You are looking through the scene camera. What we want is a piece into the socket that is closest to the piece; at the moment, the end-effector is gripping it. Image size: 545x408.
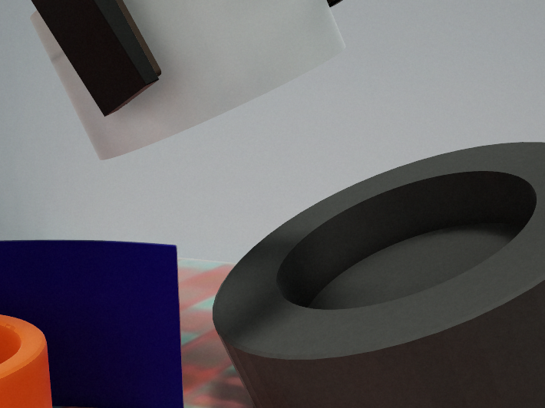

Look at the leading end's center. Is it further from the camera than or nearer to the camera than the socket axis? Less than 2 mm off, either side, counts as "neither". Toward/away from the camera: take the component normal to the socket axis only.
further

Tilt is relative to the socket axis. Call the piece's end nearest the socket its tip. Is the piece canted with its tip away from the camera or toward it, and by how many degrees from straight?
Tip toward the camera, 6.0°

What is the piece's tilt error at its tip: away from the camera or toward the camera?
The tip is off by 6.0° toward the camera.

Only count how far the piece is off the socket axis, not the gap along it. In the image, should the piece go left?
No

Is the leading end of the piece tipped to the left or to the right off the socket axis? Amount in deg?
0.9° right

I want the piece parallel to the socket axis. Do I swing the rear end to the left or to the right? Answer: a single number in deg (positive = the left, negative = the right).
-0.9

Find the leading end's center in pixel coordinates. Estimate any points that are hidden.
[221, 101]

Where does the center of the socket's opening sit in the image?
[400, 234]

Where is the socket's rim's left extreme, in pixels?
[276, 285]

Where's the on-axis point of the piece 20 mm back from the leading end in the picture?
[193, 39]

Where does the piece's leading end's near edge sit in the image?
[216, 116]

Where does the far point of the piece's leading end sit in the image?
[225, 91]

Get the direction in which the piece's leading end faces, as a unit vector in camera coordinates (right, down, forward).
[0.41, 0.89, 0.21]

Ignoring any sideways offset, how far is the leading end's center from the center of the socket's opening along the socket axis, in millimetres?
59 mm

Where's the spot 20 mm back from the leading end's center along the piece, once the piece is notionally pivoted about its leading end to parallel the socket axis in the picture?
[193, 39]

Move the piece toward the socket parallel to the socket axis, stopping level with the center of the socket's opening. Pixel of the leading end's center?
[296, 269]

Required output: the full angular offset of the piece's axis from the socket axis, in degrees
6.0
